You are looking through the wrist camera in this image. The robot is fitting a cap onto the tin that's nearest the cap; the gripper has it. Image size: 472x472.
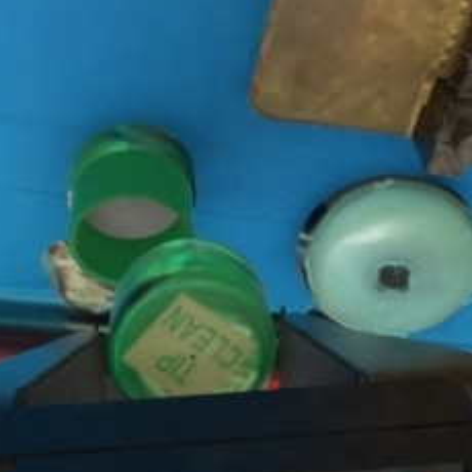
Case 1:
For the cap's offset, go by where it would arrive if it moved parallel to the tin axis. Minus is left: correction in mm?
-11 mm
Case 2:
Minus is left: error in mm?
11 mm
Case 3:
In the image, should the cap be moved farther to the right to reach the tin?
No
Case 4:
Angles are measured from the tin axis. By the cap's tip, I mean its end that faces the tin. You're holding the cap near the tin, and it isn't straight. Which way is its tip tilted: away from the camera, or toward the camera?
away
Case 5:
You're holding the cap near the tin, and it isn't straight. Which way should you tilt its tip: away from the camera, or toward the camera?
toward
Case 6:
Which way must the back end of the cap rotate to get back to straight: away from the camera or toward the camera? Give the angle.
Away from the camera, 22°
